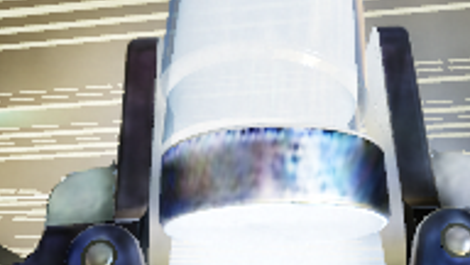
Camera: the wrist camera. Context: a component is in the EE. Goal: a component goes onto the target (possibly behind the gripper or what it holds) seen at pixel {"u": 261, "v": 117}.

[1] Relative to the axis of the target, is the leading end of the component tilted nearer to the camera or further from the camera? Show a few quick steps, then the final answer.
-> If it were straight, the component would be seen about 63° from end-on
It's seen about 73° from end-on
Its back end leans 73 - 63 = 10° further from the camera, so its leading end points nearer to the camera
So: nearer

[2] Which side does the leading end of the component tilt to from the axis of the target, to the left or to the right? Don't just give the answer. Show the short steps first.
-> Leading end at [272, 161]
10 mm back along its center line: [273, 210]
If it were straight, that would be at [270, 208]
The difference has a component of 3.5 px to the right
At about 5.17 px/mm, that's 3.5 / 5.17 = 0.7 mm
Its back end leans asin(0.7 / 10) = 4° that way, so its leading end points to the left
So: left

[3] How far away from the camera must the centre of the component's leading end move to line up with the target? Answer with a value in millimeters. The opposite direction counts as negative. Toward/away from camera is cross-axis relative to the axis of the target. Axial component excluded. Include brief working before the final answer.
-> Leading end at [272, 161], target at [261, 117]
Gap along the axis ≈ 8.7 mm
Pushed straight on, it lands at [273, 124]
Its miss has a component of 6.9 px further from the camera
Scale that way ≈ 2.53 px/mm
Offset = 6.9 / 2.53 = 2.7 mm
So: -2.7
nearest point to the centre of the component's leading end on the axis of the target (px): [259, 154]
